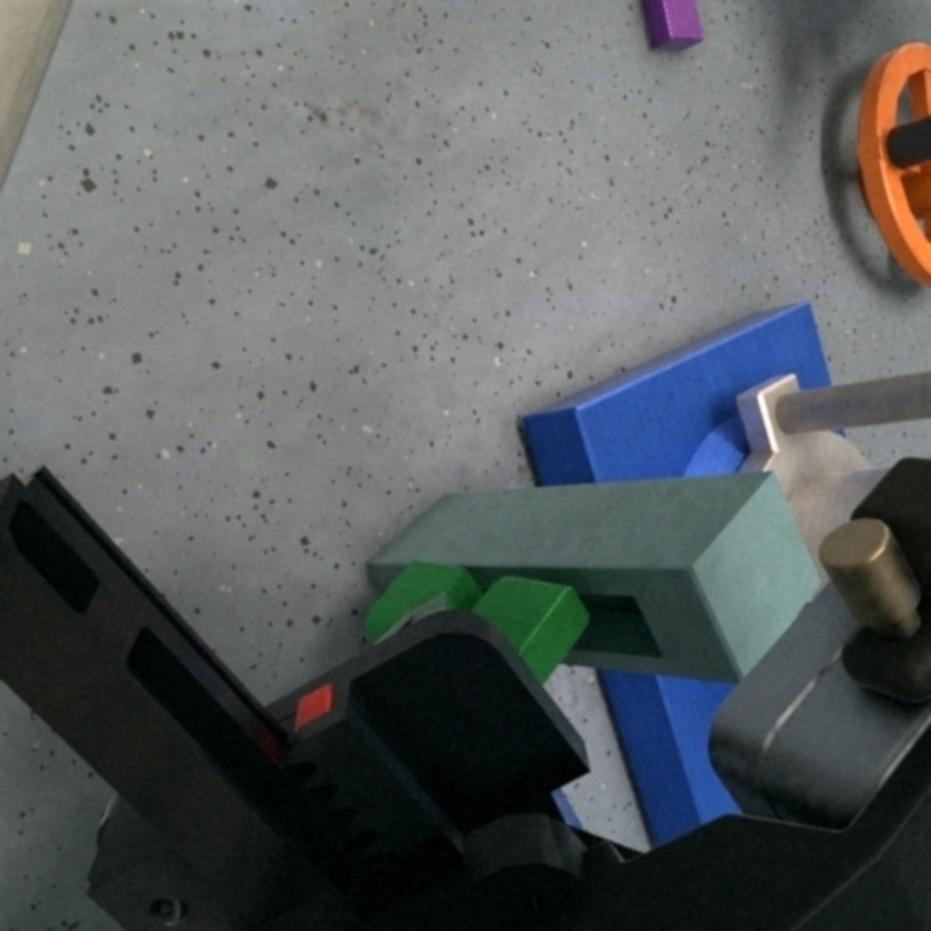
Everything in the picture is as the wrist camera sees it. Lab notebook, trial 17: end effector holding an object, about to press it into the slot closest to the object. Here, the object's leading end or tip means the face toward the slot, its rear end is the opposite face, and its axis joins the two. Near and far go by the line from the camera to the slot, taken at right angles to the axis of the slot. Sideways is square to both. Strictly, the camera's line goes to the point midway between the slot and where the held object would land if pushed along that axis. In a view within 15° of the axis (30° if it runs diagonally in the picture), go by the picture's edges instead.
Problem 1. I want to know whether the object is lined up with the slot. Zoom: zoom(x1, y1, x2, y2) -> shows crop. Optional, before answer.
zoom(250, 340, 720, 810)
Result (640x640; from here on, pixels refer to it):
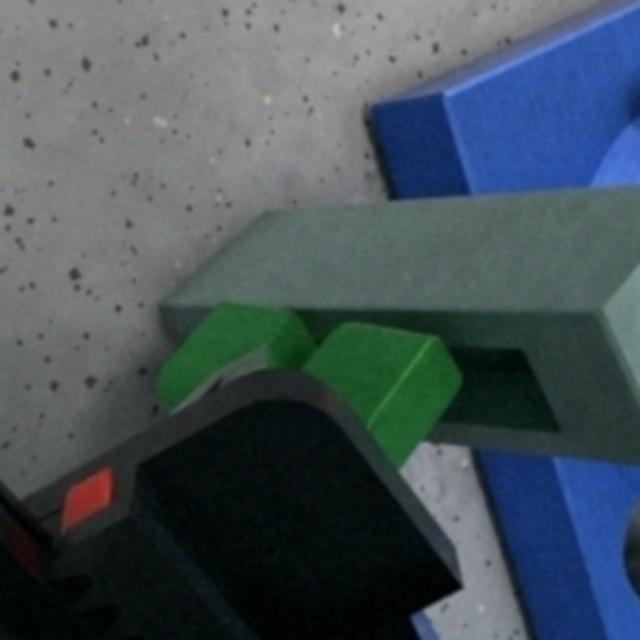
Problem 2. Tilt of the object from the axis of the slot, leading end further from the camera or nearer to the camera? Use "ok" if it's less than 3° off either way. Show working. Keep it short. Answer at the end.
Leading end at [337, 335]
10 mm back along its center line: [298, 383]
If it were straight, that would be at [295, 375]
The difference has a component of 4.2 px further from the camera
At about 3.33 px/mm, that's 4.2 / 3.33 = 1.3 mm
Its rear end leans asin(1.3 / 10) = 7° that way, so its leading end points nearer to the camera
So: Nearer
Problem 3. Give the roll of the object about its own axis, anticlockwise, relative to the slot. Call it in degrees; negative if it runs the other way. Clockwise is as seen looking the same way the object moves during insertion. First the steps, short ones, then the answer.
Across its leading end, its midline runs from [321, 311] to [352, 357]
Matched to the slot, that would run from [319, 311] to [354, 358]
So it's rolled about 6° clockwise
So: -6
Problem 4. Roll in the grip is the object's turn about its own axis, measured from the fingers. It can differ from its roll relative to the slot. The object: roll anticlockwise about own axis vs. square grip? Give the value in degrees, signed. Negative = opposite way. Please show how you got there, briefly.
Across its leading end, its midline runs from [321, 311] to [352, 357]
Square in the fingers, that would run from [319, 311] to [354, 358]
So it's rolled about 6° clockwise
So: -6
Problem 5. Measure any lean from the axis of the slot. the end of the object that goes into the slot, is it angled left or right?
left
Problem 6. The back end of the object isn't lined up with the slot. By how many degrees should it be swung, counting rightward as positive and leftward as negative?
-6°
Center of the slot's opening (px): [410, 382]
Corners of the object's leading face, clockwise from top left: [224, 295], [436, 331], [467, 381], [254, 338]
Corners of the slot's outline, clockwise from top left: [279, 339], [522, 348], [564, 434], [319, 410]
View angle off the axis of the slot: 58°
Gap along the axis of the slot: 2.4 mm
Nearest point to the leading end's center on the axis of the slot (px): [401, 392]
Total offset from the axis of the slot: 12.9 mm
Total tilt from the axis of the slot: 9°
